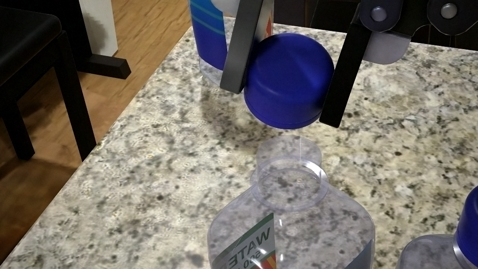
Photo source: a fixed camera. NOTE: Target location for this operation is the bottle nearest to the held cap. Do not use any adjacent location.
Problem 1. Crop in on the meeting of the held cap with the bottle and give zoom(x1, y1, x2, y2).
zoom(160, 20, 390, 250)
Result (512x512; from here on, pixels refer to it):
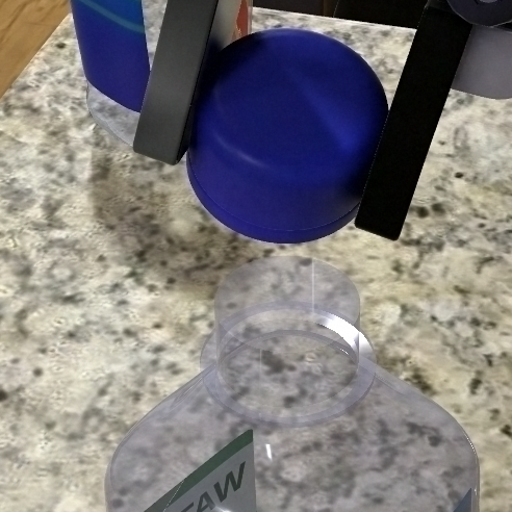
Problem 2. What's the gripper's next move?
Swing the held cap's back end 8 deg left and 18 deg to the far side, pivoting on its lower end. Move the held cap 1.1 mm right and 1.1 mm to the near side. Then push it straight on.
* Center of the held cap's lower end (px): (279, 164)
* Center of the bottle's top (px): (287, 301)
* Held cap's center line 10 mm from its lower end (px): (288, 128)
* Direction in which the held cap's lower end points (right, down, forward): [-0.07, 0.52, 0.85]
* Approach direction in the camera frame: [0.06, 0.76, 0.65]
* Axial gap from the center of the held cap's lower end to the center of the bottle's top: 29.3 mm
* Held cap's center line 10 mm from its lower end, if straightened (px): (279, 114)
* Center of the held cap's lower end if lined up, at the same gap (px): (286, 168)
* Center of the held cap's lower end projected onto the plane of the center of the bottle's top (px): (280, 297)
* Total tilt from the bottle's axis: 19 deg
